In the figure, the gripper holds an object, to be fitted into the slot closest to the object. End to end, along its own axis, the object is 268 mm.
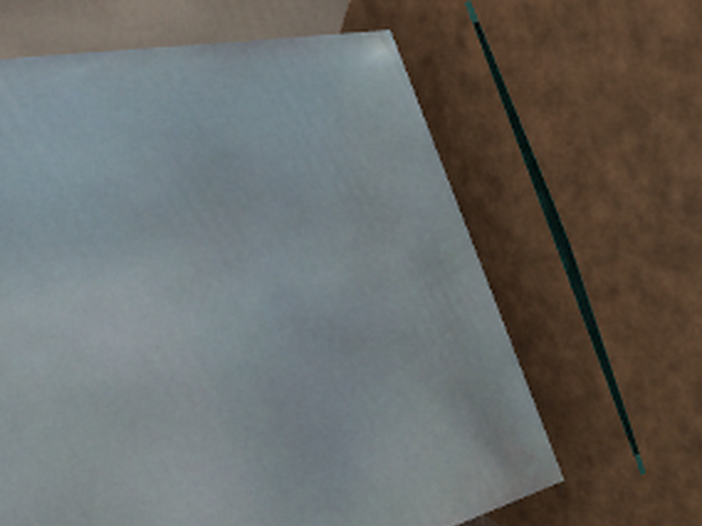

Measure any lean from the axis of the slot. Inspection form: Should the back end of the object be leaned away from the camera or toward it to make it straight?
The back end should be leaned 4° toward the camera.
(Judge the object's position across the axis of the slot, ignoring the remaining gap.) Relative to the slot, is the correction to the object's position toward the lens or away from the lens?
Toward the lens
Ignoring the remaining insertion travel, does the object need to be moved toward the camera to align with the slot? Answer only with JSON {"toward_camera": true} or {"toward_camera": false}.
{"toward_camera": true}
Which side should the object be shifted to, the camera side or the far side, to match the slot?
The camera side, 1.9 mm.
